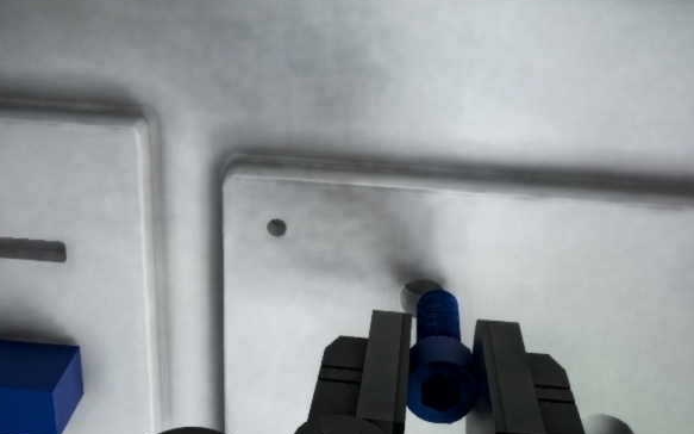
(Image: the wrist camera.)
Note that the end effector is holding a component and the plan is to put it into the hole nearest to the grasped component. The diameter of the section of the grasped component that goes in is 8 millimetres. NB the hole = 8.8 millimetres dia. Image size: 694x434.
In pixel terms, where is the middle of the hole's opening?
(422, 299)
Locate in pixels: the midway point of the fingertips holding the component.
(440, 386)
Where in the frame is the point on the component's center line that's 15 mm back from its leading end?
(438, 349)
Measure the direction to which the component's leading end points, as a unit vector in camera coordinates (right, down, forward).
[0.08, -0.40, 0.91]
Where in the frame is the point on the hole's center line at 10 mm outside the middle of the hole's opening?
(422, 326)
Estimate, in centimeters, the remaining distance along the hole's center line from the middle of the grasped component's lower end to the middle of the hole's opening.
0.4 cm
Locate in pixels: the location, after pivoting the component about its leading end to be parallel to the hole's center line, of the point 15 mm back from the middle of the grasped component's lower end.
(438, 351)
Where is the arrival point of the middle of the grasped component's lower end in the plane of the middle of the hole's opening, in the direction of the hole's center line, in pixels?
(437, 297)
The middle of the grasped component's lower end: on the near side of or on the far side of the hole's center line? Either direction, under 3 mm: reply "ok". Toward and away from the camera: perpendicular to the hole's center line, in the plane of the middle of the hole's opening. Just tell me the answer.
ok
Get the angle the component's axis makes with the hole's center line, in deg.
1
